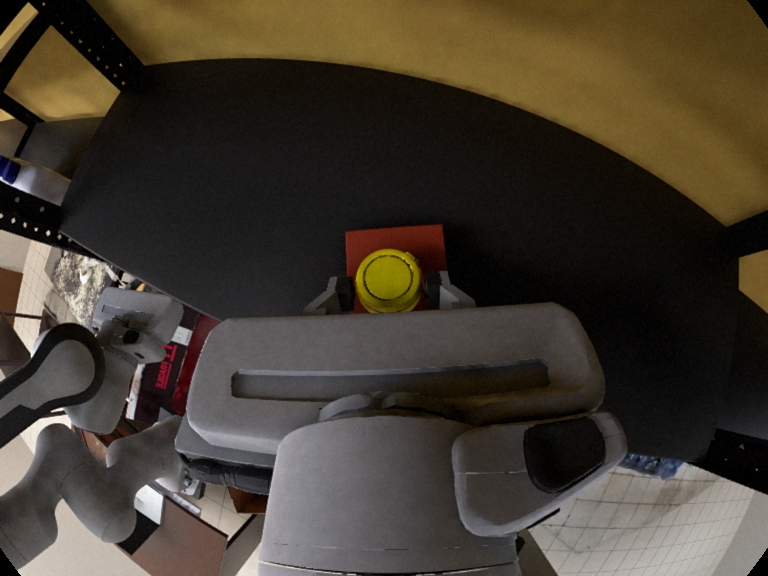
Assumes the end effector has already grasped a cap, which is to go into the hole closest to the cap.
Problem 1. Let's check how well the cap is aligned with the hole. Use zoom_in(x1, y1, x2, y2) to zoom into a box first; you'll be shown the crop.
zoom_in(330, 230, 460, 360)
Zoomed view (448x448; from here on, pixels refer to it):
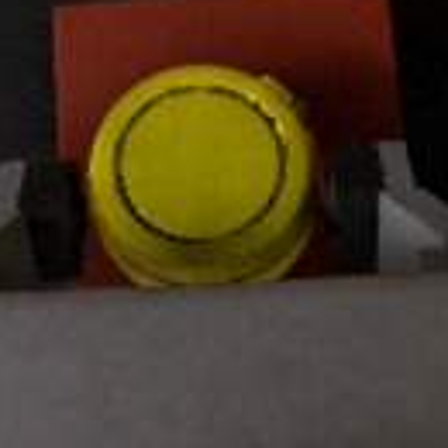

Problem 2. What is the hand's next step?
Tilt the cap's top 11 degrees toward the bottom of the picture, pivoting on its lower end. Shift the cap 0.0020 m to the right and 0.0006 m toward the top of the picture. Then guide it straight in.
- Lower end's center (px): [209, 191]
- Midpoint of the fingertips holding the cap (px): [204, 175]

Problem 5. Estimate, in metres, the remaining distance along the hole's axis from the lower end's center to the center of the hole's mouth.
Hard to tell from nearly end-on: probably 0.0080 to 0.0320 m. A look from the side would settle it.
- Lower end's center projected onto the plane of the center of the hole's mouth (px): [211, 200]
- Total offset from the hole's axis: 0.0021 m
